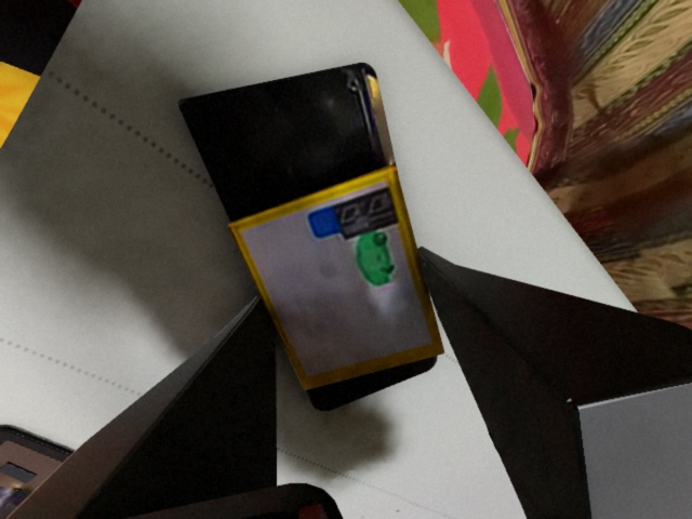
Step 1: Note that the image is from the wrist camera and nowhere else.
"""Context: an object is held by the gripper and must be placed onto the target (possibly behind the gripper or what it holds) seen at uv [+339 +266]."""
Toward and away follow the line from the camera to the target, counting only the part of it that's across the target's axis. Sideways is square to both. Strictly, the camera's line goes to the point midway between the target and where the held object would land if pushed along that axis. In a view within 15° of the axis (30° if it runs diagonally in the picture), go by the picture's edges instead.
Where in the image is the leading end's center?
(343,288)
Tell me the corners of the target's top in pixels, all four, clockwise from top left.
(174,102), (372,47), (440,367), (317,417)
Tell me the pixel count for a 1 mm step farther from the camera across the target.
2.1
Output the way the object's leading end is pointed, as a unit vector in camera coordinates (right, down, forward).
[0.03, -0.31, 0.95]
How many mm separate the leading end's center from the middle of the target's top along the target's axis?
12.6 mm
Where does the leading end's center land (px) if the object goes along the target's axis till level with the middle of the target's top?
(338,277)
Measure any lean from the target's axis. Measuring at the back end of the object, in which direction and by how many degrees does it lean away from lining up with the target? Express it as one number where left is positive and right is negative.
+12°
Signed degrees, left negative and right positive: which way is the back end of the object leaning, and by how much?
-12°
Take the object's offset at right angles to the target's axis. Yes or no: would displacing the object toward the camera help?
Yes
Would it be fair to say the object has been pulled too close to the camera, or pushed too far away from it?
pushed
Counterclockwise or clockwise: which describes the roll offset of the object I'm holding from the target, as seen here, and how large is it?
Counterclockwise, 2°.
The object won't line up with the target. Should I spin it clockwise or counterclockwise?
Spin it 2° clockwise.
